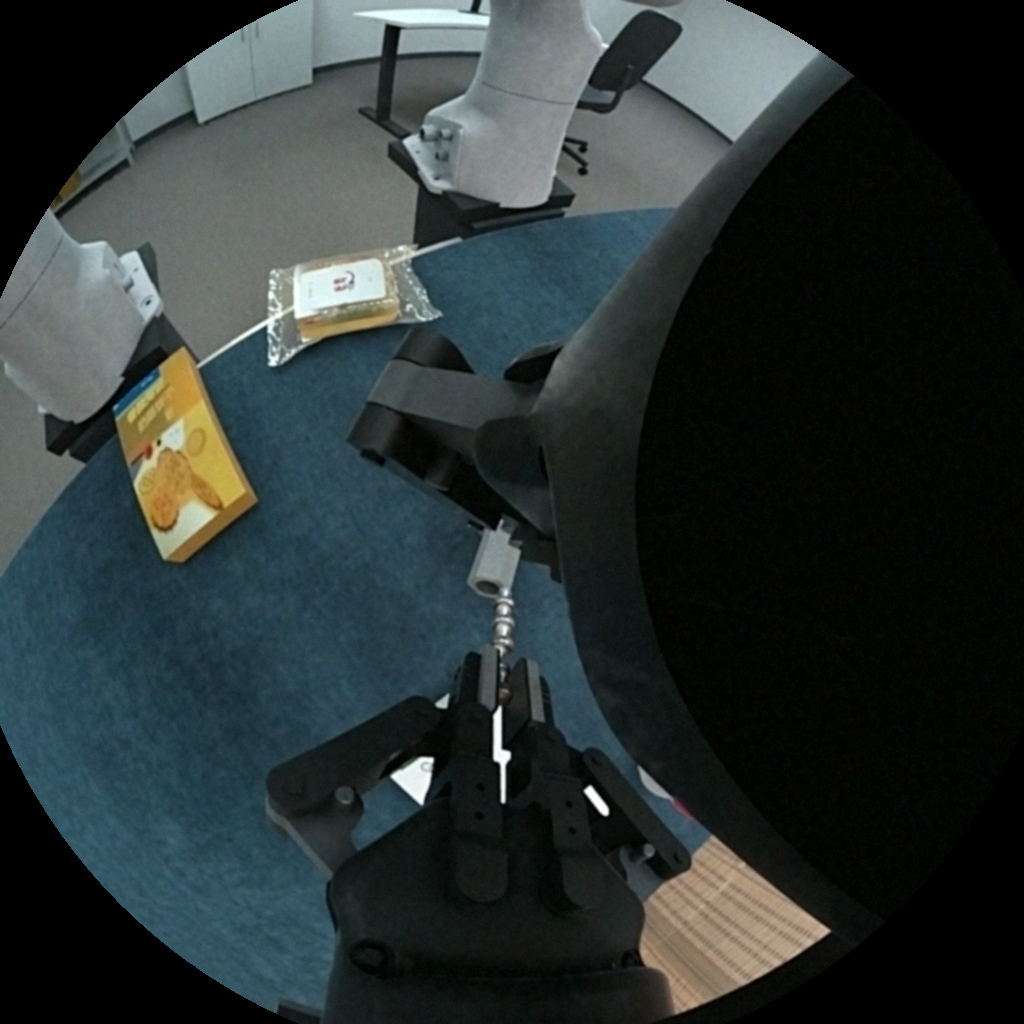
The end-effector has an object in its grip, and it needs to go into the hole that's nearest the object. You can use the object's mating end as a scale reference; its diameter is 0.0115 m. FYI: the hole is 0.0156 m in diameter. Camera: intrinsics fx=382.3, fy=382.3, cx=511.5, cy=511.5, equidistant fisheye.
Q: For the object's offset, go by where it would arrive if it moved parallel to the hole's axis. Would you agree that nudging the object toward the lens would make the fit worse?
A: Yes
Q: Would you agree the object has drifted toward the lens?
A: Yes
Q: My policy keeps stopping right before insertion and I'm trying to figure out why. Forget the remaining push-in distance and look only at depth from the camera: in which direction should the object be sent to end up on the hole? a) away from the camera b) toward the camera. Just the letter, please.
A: a
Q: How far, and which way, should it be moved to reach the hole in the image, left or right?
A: 9.9 mm left
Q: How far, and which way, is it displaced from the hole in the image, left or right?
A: 9.9 mm right
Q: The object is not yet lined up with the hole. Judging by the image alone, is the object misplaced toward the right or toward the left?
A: Toward the right
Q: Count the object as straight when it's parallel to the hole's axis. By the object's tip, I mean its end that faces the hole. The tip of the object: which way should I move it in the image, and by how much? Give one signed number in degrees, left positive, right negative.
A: -6.1°
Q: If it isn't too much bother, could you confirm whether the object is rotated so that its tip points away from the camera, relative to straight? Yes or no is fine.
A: Yes
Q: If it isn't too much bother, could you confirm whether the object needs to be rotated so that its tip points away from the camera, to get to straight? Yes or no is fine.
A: No
